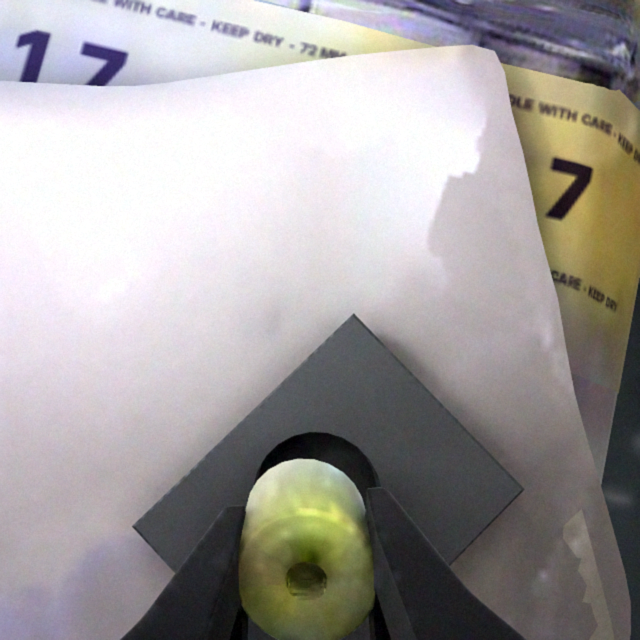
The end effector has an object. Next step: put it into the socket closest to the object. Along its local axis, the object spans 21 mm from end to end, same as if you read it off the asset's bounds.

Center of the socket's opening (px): x=317, y=499
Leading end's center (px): x=306, y=517
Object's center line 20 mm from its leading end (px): x=306, y=574
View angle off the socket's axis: 8.1°
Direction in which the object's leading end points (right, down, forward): [-0.02, -0.12, 0.99]

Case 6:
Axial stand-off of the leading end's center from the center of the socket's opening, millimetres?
Hard to tell when looking along the axis: about 16 to 32 mm. A side view would settle it.
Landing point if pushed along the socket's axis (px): x=306, y=497
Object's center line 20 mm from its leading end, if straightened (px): x=306, y=542

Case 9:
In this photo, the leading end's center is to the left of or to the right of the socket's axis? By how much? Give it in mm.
Left, 2 mm

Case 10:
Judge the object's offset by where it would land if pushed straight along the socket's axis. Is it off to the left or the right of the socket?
left

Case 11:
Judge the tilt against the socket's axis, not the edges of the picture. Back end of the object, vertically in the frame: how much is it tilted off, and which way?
12.8°, down

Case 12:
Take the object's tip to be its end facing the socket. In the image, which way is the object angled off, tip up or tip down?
Tip up
